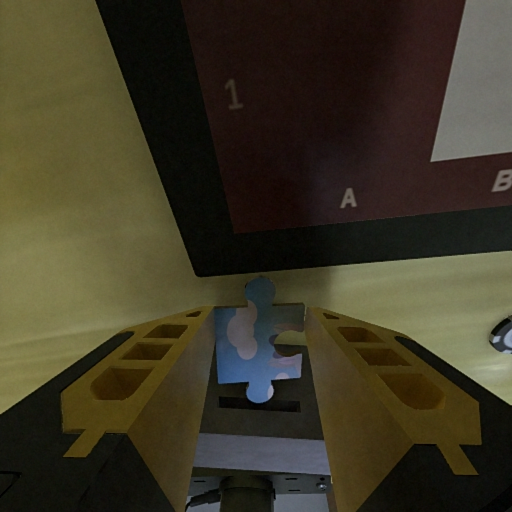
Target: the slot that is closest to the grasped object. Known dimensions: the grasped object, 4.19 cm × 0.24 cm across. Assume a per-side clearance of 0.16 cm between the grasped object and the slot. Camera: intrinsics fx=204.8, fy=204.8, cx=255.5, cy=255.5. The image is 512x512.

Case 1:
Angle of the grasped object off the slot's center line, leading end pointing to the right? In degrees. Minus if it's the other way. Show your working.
Leading end at [259, 400]
50 mm back along its center line: [259, 316]
If it were straight, that would be at [266, 335]
The difference has a component of 8.9 px to the left
At about 2.28 px/mm, that's 8.9 / 2.28 = 3.9 mm
Its back end leans asin(3.9 / 50) = 4° that way, so its leading end points to the right
=> 4

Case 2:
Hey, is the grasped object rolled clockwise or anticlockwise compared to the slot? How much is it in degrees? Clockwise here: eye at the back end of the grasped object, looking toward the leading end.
anticlockwise, 6°

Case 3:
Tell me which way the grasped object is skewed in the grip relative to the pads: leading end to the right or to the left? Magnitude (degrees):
right, 1°

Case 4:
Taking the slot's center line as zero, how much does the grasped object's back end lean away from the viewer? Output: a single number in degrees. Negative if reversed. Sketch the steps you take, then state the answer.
Leading end at [259, 400]
50 mm back along its center line: [259, 316]
If it were straight, that would be at [266, 335]
The difference has a component of 20.5 px away from the viewer
At about 1.76 px/mm, that's 20.5 / 1.76 = 11.6 mm
Its back end leans asin(11.6 / 50) = 13° that way, so its leading end points toward the viewer
=> 13

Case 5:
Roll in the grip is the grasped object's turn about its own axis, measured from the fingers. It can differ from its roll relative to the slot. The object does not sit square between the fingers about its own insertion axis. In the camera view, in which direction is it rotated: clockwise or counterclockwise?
Counterclockwise

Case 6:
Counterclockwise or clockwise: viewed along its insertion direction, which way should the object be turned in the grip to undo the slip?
It should be turned clockwise in the grip.
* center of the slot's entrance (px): [258, 404]
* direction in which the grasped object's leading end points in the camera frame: [0.00, 0.97, 0.26]
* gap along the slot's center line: 4.7 mm
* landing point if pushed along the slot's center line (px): [259, 405]
